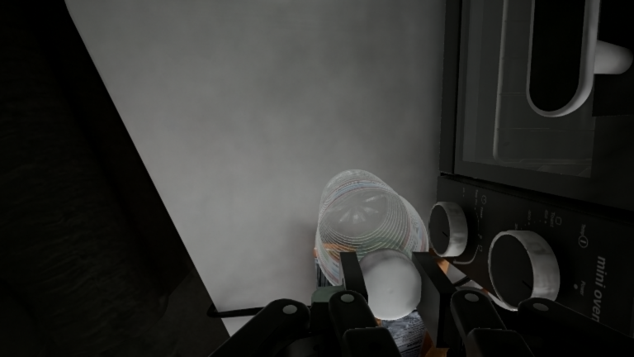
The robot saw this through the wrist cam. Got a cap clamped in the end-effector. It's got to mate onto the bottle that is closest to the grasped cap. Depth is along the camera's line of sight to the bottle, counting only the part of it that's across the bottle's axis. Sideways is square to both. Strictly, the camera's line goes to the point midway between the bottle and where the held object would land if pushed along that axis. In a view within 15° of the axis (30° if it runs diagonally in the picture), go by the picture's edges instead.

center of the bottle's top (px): [380, 267]
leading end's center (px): [384, 278]
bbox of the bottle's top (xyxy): [350, 237, 411, 296]
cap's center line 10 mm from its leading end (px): [389, 289]
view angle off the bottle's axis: 22°
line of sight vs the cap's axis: 28°
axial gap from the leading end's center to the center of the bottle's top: 13 mm
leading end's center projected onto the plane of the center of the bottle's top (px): [380, 267]
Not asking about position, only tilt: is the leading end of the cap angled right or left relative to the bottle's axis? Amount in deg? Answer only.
1° left
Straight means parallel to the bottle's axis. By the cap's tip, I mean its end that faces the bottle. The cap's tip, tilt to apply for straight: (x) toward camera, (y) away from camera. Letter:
y
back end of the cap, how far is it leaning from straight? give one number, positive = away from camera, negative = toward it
+4°
